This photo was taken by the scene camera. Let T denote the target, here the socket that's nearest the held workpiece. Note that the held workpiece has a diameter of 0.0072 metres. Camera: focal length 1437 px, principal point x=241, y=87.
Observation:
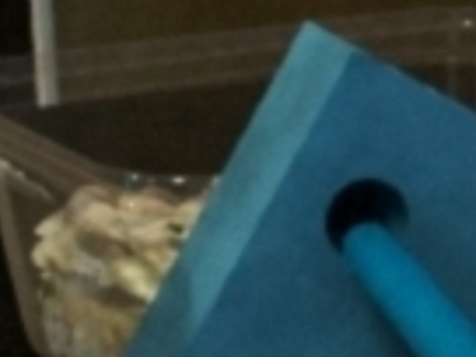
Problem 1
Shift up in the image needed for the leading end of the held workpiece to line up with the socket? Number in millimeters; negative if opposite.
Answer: +3.0
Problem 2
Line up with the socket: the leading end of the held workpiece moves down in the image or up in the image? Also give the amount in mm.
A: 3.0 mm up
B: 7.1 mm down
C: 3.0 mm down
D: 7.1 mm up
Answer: A
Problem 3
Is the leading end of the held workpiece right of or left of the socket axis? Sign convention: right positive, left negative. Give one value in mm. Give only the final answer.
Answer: -0.6
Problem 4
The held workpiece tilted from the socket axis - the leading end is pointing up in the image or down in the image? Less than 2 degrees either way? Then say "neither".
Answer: up
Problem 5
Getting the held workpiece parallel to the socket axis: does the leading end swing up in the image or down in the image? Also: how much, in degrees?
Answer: 3.0 degrees down
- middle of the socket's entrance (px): x=367, y=220
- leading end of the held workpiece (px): x=365, y=244
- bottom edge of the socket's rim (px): x=366, y=262
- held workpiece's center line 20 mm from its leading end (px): x=407, y=295
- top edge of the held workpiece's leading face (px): x=366, y=220
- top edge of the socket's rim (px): x=367, y=178
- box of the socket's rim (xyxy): [325, 178, 408, 261]
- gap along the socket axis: 1.7 mm
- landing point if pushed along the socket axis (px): x=362, y=241
